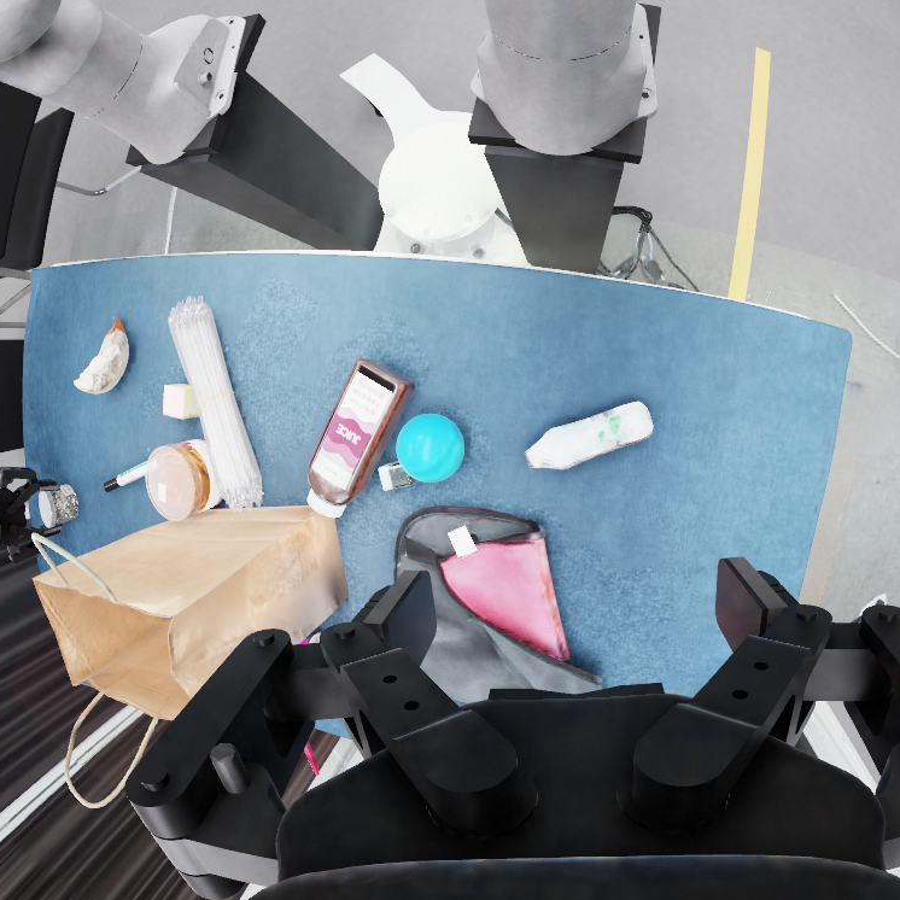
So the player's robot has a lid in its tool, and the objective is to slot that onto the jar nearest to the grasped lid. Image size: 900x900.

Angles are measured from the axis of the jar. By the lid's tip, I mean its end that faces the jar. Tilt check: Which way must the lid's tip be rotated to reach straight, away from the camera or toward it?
The tip must be rotated 9° away from the camera.
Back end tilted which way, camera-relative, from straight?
Away from the camera.
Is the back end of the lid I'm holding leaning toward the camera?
No.
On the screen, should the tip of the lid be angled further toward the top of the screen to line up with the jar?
Yes
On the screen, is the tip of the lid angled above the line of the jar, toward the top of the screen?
No
